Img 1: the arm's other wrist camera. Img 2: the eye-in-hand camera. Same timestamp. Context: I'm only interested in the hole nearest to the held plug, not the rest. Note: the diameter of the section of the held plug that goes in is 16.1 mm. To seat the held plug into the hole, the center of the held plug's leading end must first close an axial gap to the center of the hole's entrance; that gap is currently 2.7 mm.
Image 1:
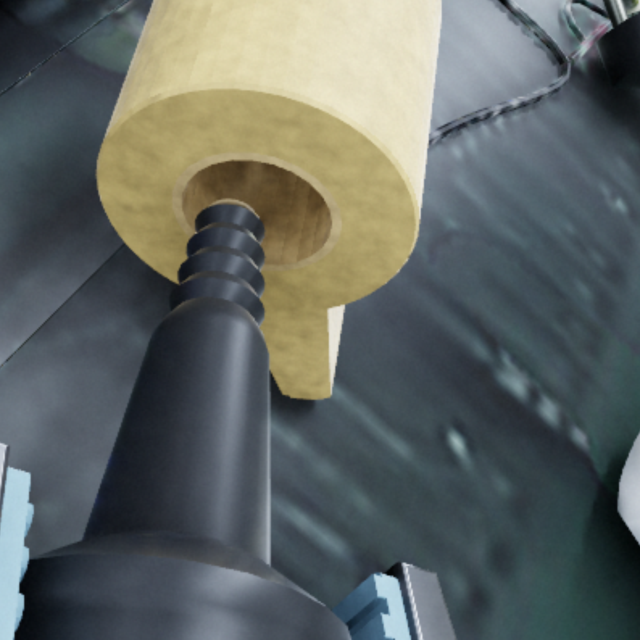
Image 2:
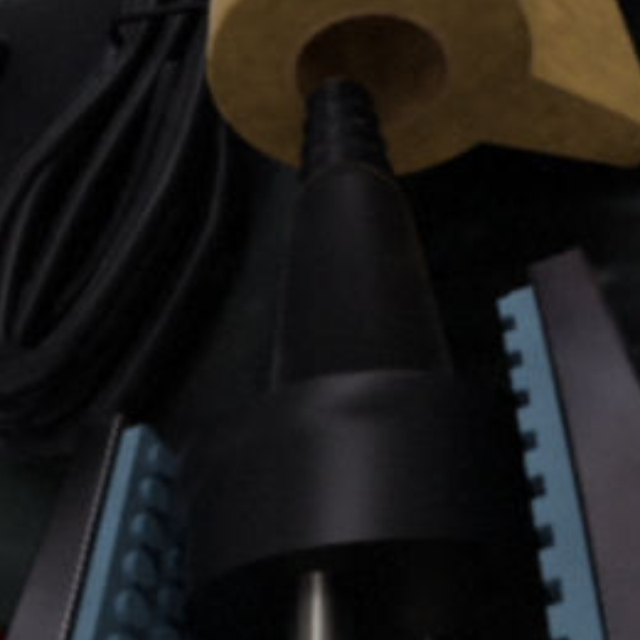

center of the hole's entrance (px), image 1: (256, 216)
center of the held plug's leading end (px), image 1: (232, 210)
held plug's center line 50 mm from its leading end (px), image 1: (167, 610)
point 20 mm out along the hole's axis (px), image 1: (226, 347)
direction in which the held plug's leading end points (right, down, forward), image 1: [0.06, -0.83, 0.55]
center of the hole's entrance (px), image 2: (371, 73)
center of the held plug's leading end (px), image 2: (338, 90)
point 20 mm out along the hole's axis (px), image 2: (383, 198)
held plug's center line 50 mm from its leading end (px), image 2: (367, 459)
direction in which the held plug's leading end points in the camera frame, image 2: [-0.01, -0.76, 0.65]
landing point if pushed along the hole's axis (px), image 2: (337, 75)
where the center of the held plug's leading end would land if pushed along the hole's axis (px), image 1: (236, 194)

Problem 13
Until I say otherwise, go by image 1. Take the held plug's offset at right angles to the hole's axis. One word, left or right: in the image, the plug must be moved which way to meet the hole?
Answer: right

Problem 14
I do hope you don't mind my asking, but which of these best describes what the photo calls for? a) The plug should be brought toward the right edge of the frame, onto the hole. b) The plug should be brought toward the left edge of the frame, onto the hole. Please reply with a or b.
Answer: a

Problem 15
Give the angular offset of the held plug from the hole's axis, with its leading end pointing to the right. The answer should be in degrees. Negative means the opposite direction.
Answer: -3

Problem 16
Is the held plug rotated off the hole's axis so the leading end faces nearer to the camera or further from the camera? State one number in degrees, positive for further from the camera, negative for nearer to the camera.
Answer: 2

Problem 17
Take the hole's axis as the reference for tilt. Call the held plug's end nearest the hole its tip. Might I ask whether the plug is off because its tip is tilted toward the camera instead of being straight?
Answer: No

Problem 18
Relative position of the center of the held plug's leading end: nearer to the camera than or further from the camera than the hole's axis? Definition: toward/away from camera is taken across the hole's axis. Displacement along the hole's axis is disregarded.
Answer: nearer

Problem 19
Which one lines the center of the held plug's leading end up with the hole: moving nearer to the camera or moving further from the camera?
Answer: further

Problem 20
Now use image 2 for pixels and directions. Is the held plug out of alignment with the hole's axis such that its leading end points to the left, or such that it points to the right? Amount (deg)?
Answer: left, 1°

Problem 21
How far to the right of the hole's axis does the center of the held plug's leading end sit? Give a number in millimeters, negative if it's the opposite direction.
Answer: -4

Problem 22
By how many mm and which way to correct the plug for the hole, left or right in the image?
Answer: 4 mm right
